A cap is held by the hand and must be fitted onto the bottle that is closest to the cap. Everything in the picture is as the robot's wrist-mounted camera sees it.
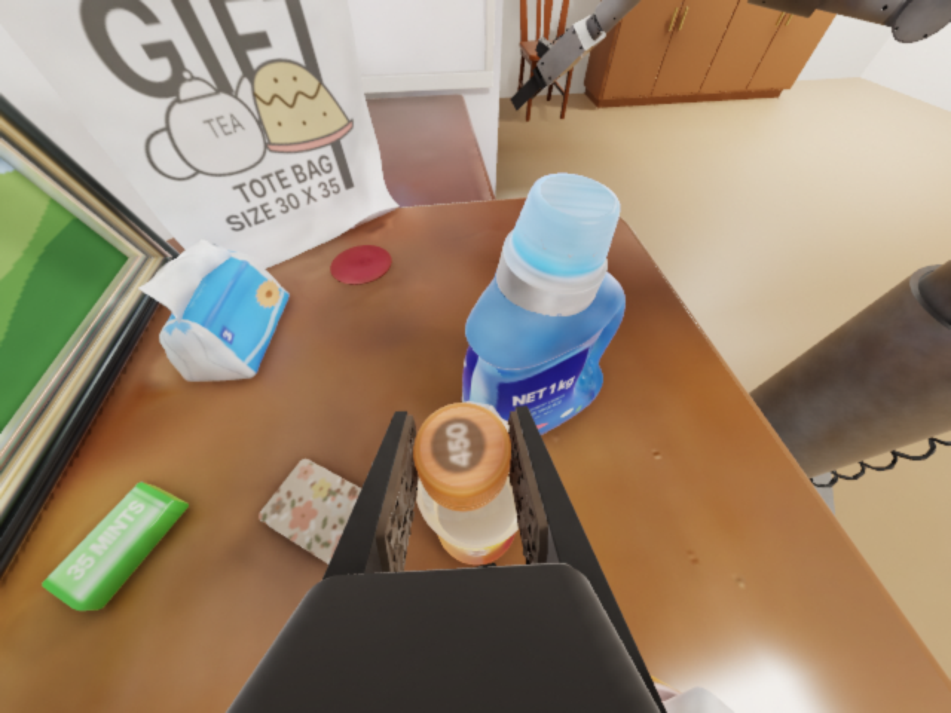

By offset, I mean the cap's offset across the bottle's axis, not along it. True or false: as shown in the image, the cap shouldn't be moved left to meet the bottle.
True

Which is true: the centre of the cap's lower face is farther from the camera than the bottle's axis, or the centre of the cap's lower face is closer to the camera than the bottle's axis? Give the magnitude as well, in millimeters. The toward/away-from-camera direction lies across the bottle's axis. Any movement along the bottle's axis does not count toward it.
closer, 14.1 mm

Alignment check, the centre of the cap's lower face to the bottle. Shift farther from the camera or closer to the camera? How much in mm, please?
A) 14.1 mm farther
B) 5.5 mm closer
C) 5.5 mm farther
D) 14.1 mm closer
A

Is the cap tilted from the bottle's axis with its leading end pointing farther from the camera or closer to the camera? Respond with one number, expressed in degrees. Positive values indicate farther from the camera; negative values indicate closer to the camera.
-0.9

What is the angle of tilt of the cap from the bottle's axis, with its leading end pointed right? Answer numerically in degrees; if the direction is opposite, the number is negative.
0.0

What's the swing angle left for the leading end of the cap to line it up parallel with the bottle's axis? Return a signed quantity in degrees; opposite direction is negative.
0.0

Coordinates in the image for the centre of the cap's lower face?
(464, 463)

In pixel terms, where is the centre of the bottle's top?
(473, 430)

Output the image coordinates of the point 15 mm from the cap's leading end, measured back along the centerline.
(462, 448)

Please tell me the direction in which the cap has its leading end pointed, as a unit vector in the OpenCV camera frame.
[0.01, 0.59, 0.80]

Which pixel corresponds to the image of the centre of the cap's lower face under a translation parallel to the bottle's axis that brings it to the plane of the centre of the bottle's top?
(464, 467)
